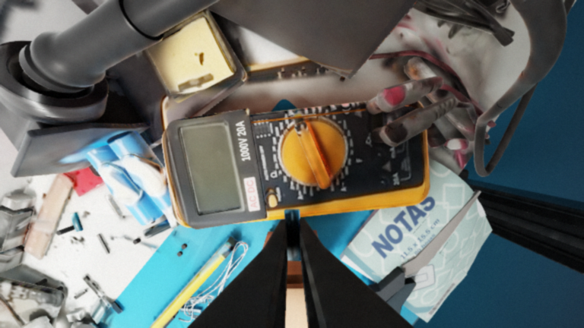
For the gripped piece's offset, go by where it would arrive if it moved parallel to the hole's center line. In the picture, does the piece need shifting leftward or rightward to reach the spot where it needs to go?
It needs shifting leftward.
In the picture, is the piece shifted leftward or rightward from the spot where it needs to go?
It's shifted rightward.
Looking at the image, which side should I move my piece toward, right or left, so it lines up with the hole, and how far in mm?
Left, 1.7 mm
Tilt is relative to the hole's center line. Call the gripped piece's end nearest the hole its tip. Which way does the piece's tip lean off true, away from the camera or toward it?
Toward
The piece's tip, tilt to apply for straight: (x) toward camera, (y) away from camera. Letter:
y
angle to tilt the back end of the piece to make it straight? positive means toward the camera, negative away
+13°
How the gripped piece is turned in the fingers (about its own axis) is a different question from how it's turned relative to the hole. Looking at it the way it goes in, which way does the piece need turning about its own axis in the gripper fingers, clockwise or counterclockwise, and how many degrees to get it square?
13° counterclockwise
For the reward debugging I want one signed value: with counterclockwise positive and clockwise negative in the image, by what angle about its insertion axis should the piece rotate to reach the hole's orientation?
11°
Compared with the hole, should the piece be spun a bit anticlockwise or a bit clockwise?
anticlockwise
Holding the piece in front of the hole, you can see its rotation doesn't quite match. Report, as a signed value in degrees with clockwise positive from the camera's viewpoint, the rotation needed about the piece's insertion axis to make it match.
-11 degrees
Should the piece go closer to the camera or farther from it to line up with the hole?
Closer
